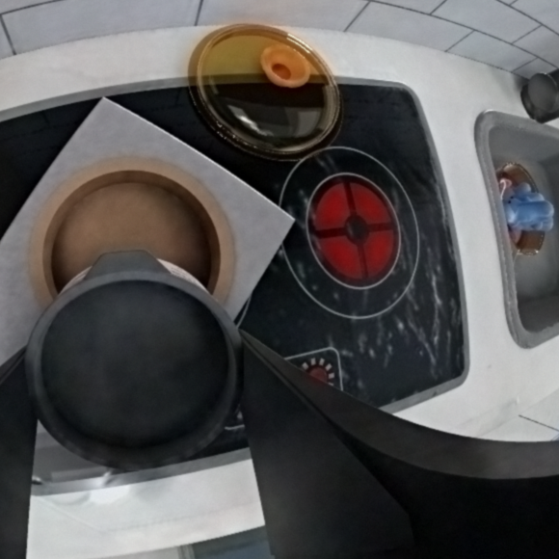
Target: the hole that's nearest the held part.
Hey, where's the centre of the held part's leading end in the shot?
[134, 346]
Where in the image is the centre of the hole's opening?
[131, 255]
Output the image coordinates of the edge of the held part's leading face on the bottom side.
[134, 424]
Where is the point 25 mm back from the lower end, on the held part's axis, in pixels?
[135, 377]
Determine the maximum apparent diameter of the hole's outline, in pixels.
178 px
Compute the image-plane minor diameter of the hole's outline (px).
175 px
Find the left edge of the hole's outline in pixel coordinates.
[42, 257]
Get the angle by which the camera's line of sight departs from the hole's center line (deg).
7°
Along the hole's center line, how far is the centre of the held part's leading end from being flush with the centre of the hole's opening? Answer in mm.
Unclear when looking along the axis: probably 5 to 21 mm. A look from the side would settle it.
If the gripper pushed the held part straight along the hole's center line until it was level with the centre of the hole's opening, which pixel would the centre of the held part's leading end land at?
[134, 344]
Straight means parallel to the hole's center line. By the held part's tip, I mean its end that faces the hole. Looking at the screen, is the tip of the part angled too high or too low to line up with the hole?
Too high
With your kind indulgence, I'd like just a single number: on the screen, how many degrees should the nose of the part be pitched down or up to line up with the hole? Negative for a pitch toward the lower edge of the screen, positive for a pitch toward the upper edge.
-14°
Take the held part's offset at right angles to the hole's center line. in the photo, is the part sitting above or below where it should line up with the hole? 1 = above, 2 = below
2
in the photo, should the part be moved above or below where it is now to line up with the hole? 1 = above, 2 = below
1
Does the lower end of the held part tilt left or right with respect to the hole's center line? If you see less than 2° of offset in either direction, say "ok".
ok
